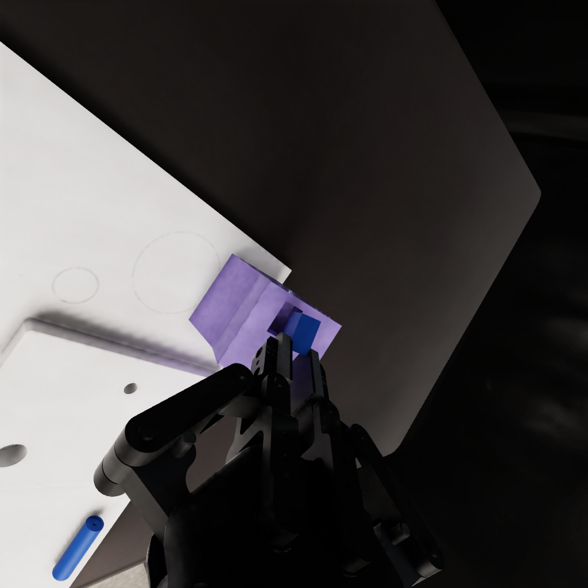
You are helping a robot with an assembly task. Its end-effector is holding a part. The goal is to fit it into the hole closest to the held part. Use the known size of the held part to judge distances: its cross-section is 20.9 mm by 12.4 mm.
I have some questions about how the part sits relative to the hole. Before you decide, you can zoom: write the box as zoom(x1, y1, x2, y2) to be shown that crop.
zoom(240, 280, 340, 380)
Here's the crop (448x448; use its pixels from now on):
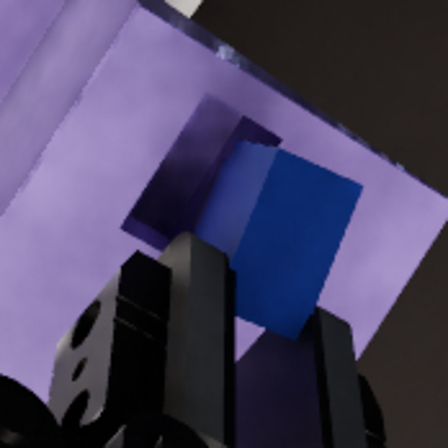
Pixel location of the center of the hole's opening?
(202, 183)
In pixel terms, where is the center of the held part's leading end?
(224, 221)
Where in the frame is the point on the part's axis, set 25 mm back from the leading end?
(287, 244)
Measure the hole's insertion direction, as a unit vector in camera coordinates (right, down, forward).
[-0.34, -0.23, 0.91]
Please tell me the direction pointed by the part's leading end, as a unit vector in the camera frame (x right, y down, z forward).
[-0.32, -0.01, 0.95]
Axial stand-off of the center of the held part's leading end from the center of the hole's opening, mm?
4.9 mm
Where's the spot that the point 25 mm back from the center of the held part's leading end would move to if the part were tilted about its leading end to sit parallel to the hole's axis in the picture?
(290, 286)
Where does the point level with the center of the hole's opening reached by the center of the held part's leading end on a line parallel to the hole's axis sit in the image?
(213, 210)
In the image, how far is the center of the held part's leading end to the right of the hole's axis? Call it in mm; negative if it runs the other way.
+1.6
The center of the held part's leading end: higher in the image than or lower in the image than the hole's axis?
Lower
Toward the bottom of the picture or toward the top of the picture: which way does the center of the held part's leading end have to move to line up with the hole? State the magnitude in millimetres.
Up, 4.2 mm
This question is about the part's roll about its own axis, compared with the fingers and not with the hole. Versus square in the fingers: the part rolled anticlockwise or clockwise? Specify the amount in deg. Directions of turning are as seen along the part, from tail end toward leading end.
Anticlockwise, 7 degrees
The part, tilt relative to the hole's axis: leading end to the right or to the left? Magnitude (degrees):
Right, 1 degree
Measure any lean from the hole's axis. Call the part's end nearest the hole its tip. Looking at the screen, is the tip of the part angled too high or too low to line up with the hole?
Too low
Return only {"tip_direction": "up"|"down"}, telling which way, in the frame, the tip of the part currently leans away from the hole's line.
{"tip_direction": "down"}
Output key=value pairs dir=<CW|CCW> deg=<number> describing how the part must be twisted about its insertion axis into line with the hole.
dir=CW deg=7
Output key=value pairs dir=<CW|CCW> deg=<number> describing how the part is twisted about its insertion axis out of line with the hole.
dir=CCW deg=7
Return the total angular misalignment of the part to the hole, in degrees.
12 degrees
